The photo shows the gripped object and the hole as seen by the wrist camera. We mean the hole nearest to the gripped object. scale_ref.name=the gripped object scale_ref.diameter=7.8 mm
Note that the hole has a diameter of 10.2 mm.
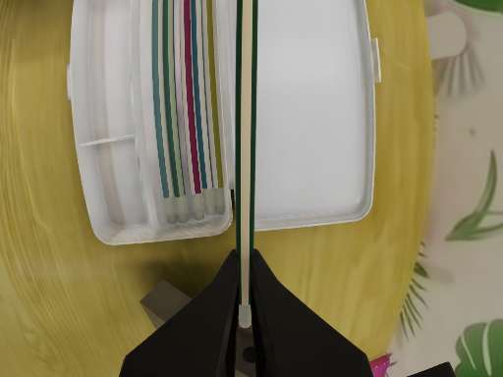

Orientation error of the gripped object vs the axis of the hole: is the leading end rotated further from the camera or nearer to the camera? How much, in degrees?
Nearer, 14°

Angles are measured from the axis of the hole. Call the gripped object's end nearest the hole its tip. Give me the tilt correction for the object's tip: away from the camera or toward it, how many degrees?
Away from the camera, 14°

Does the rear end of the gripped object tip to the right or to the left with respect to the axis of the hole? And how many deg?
0°

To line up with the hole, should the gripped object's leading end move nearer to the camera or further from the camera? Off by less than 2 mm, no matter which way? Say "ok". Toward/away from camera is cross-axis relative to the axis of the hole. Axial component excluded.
Nearer

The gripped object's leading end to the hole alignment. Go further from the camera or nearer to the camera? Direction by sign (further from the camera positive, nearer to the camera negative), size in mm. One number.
-14
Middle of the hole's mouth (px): (252, 354)
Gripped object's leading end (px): (244, 324)
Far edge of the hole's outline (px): (252, 346)
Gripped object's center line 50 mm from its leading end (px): (245, 247)
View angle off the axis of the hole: 19°
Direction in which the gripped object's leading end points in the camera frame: [-0.01, 0.94, 0.34]
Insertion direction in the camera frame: [-0.02, 0.83, 0.56]
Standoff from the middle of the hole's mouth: 12 mm
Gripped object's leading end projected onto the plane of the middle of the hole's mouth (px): (245, 332)
